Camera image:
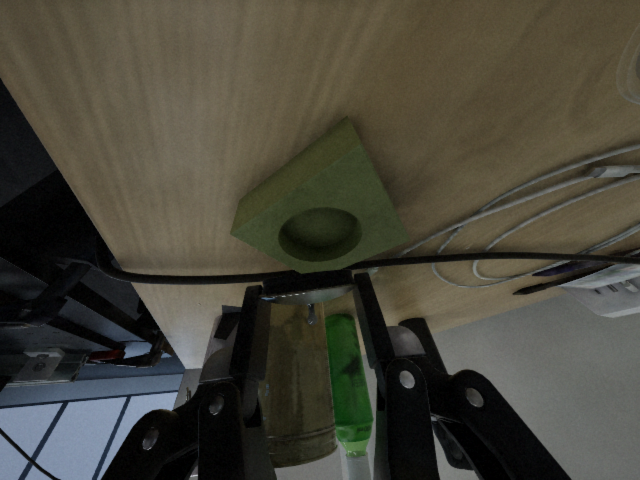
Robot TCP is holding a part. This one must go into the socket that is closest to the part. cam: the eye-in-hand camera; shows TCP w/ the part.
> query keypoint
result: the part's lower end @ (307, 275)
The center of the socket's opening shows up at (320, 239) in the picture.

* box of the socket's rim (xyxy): [278, 207, 362, 261]
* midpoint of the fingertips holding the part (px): (309, 283)
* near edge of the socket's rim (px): (319, 207)
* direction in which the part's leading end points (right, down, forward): [-0.12, -0.97, 0.22]
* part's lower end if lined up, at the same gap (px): (325, 279)
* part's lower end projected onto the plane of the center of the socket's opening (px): (305, 233)

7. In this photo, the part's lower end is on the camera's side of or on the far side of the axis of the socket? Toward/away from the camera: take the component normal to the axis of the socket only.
camera's side

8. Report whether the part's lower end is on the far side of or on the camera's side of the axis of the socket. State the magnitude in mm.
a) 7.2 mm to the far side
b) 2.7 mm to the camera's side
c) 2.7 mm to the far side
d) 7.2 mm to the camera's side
d

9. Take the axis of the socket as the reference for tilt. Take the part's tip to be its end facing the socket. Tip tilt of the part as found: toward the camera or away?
As found, the tip is tilted 26° toward the camera.

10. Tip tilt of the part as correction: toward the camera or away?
As correction, the tip should be tilted 26° away from the camera.
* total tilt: 26°
